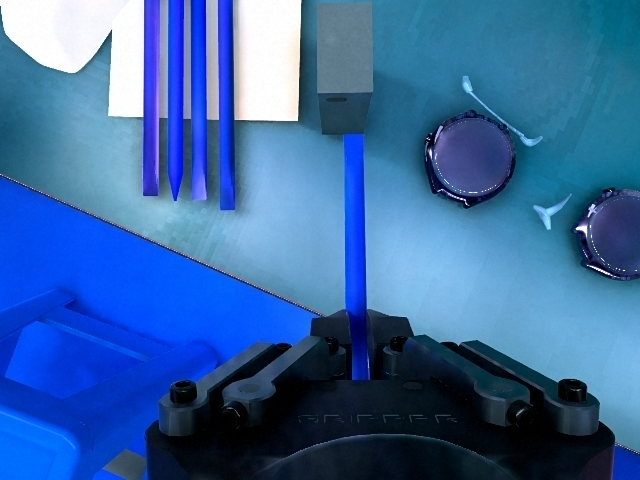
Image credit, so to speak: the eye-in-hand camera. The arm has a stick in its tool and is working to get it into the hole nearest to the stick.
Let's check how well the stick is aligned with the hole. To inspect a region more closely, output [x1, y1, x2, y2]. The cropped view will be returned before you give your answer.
[300, 80, 440, 220]
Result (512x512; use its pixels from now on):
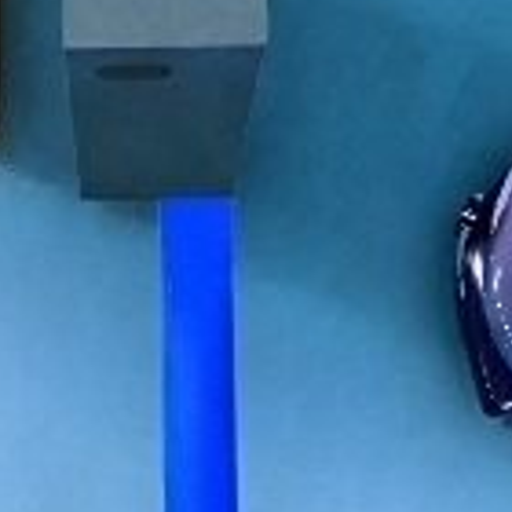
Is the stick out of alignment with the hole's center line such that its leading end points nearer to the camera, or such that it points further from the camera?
further
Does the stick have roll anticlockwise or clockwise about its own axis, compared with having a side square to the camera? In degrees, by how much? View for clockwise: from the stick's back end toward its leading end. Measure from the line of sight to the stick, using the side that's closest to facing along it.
0.3° anticlockwise
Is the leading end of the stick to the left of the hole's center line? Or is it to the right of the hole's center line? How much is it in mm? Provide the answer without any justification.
7.1 mm right
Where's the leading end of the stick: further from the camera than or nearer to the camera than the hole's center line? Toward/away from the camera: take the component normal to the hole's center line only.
nearer
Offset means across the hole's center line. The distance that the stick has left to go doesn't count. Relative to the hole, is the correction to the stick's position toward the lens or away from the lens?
Away from the lens
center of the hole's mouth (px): (134, 72)
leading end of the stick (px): (196, 199)
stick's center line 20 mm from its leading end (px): (198, 360)
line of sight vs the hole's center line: 74.5°
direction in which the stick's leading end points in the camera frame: [0.00, -0.96, 0.27]
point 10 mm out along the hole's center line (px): (135, 156)
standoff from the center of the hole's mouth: 15.9 mm
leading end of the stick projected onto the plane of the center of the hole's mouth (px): (194, 63)
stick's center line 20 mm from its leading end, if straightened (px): (198, 371)
